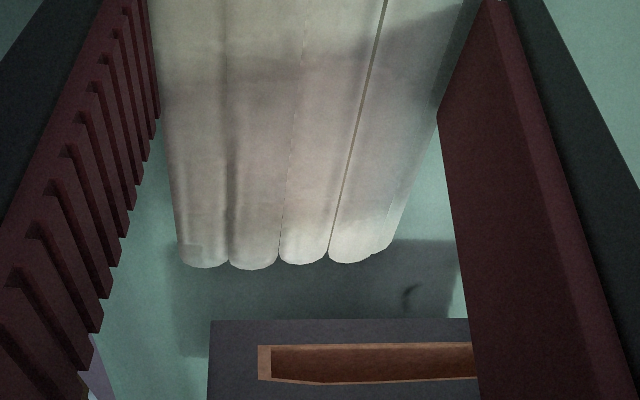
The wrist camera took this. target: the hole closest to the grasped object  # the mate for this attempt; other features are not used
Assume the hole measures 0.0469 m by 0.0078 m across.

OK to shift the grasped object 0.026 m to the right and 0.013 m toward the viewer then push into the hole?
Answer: No. Tilt the grasped object's rear end 2.6° away from the viewer, pivoting on its leading end. Twist it 2.9° clockwise, as seen from its rear end. Then make that move, and push it straight in.

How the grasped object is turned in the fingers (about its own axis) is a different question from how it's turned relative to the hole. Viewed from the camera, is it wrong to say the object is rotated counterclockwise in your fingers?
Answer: No

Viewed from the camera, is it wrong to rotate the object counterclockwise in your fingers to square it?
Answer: Yes
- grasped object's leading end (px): (285, 259)
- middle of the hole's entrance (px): (386, 362)
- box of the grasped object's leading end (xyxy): [191, 246, 372, 270]
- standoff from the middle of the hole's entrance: 0.006 m
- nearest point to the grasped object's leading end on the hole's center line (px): (393, 348)
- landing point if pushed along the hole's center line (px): (283, 275)
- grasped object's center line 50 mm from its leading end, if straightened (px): (314, 62)
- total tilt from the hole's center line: 2.6°
